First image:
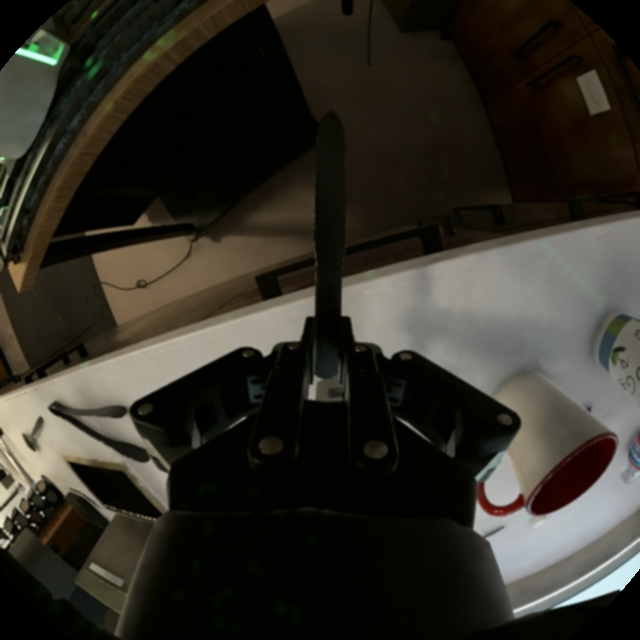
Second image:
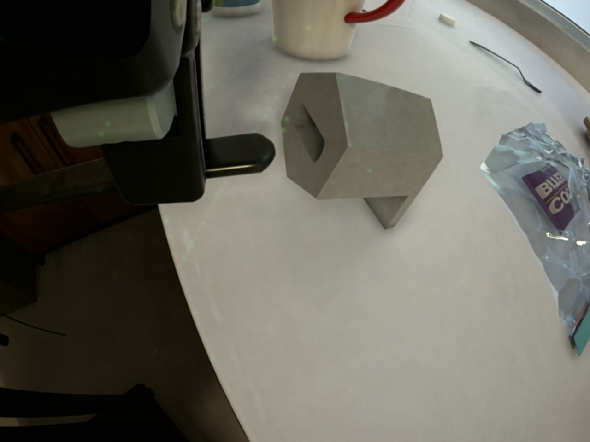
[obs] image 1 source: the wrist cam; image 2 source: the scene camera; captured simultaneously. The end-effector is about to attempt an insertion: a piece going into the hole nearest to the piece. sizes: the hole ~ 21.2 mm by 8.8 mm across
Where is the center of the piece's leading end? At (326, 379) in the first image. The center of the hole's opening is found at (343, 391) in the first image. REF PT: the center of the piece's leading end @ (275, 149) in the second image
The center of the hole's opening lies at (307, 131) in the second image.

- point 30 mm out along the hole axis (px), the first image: (337, 357)
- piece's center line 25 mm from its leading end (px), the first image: (327, 340)
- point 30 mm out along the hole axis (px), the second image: (208, 127)
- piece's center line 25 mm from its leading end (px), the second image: (182, 160)
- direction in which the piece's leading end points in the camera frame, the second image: [0.99, -0.11, 0.11]
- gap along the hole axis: 13.4 mm
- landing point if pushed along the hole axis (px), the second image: (318, 151)
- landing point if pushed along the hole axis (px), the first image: (329, 393)
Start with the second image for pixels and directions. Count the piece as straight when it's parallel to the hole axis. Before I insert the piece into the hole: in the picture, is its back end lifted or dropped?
Dropped
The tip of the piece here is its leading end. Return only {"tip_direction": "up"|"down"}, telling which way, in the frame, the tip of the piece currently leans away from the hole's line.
{"tip_direction": "up"}
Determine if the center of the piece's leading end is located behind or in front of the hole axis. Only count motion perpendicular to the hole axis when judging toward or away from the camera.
in front
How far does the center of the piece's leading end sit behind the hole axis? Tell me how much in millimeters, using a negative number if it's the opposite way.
-7.1
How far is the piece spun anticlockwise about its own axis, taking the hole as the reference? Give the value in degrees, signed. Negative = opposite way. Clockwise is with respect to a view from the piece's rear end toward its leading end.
11
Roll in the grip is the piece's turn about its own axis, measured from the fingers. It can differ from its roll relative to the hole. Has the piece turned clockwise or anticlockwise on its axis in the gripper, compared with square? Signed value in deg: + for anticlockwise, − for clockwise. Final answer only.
9
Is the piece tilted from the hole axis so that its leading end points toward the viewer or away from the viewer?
toward
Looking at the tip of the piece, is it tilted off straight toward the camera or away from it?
Toward
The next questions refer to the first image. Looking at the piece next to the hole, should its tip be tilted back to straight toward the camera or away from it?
Its tip should be tilted back away from the camera.
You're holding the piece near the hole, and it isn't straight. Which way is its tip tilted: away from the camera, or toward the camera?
toward
